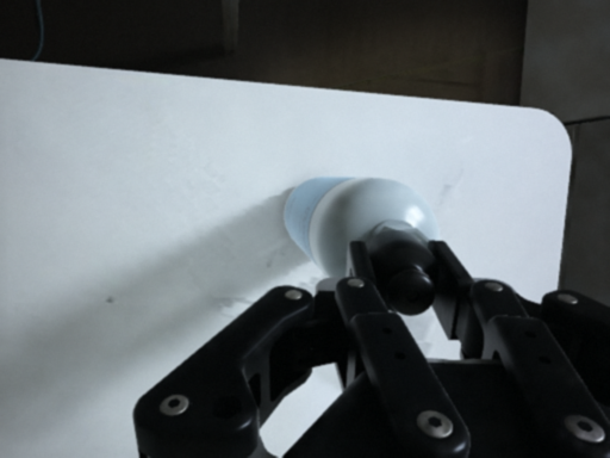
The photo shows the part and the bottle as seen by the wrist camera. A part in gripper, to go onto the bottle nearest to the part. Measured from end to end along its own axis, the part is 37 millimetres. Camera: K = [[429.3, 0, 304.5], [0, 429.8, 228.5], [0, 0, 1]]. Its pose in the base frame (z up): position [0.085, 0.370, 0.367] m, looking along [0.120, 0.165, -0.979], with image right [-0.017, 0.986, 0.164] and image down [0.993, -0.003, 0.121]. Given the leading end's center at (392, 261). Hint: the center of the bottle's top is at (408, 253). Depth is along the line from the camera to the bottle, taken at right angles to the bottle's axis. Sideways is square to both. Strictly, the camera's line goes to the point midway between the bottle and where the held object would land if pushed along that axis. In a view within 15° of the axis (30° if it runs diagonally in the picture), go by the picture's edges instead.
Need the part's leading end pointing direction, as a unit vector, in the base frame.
[-0.11, 0.18, -0.98]

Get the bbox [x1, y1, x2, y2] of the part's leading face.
[358, 229, 426, 293]

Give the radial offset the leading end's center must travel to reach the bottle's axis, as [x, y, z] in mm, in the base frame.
[-2.1, 9.7, 0.0]

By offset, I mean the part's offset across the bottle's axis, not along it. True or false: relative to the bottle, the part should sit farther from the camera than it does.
True

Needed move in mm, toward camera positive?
-7.8 mm

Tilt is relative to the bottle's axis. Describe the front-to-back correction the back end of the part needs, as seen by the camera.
Leaning away from the camera

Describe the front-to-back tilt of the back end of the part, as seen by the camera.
Leaning toward the camera

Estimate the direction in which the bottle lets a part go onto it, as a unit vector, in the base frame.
[0.00, 0.00, -1.00]

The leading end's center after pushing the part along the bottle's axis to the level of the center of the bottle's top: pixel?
(386, 258)

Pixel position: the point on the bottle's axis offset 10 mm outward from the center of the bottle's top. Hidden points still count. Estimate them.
(418, 257)

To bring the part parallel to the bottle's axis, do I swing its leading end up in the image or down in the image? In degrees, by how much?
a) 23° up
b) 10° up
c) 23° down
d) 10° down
d

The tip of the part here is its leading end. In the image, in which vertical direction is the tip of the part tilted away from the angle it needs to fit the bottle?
Up

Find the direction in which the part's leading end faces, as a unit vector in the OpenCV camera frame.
[0.02, -0.23, 0.97]

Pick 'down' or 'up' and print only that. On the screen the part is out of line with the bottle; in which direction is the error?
down

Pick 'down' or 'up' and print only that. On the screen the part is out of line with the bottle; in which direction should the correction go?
up

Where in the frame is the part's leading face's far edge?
(421, 276)

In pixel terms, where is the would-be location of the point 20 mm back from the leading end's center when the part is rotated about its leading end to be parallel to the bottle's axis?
(412, 272)

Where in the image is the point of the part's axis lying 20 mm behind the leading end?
(402, 278)

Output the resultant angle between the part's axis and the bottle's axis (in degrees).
12
